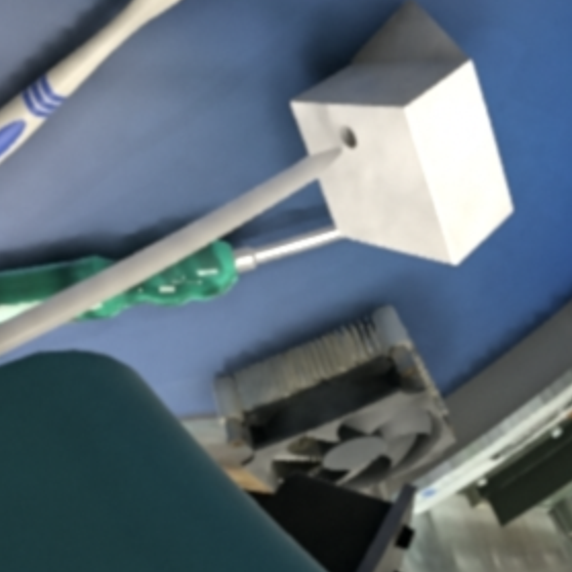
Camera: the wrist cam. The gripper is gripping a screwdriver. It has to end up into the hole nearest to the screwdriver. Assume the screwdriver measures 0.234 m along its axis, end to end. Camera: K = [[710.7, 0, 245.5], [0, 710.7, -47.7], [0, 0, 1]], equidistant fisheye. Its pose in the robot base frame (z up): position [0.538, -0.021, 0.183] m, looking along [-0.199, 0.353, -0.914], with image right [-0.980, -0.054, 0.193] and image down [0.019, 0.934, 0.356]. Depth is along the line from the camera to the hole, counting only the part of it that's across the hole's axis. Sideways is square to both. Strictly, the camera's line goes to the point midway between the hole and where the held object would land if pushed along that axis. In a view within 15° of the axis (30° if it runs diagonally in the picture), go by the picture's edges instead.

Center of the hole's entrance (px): (348, 136)
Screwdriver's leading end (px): (340, 149)
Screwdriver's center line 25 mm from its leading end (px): (275, 189)
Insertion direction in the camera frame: [0.77, -0.32, 0.55]
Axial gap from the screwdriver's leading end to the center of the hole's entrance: 1.2 mm
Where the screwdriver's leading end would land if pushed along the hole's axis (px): (343, 147)
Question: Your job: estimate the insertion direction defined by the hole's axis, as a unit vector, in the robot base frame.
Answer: [-0.87, -0.15, -0.46]
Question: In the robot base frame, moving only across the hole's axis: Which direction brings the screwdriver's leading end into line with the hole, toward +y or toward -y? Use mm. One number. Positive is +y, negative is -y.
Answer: -5.0
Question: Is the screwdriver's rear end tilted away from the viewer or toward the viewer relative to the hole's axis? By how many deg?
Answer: 6.7 degrees toward
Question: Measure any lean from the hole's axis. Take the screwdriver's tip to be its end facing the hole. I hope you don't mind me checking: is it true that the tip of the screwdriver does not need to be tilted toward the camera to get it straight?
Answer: No
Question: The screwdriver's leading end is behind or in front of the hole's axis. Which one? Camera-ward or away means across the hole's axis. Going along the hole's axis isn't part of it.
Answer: Behind
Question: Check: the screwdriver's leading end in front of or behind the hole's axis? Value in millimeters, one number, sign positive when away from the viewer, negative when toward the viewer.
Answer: 5.0
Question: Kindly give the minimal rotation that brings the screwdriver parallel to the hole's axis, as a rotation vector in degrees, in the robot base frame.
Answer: [-3, 3, 5]
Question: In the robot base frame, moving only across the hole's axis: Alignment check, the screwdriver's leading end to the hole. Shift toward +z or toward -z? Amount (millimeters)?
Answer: 1.8 mm +z
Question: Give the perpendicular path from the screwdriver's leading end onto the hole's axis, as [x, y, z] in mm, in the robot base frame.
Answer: [-0.1, -5.0, 1.8]
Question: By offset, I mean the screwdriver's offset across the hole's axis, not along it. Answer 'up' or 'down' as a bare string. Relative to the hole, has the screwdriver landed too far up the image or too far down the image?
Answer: down
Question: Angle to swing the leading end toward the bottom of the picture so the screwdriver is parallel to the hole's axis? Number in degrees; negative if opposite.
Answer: -1.5
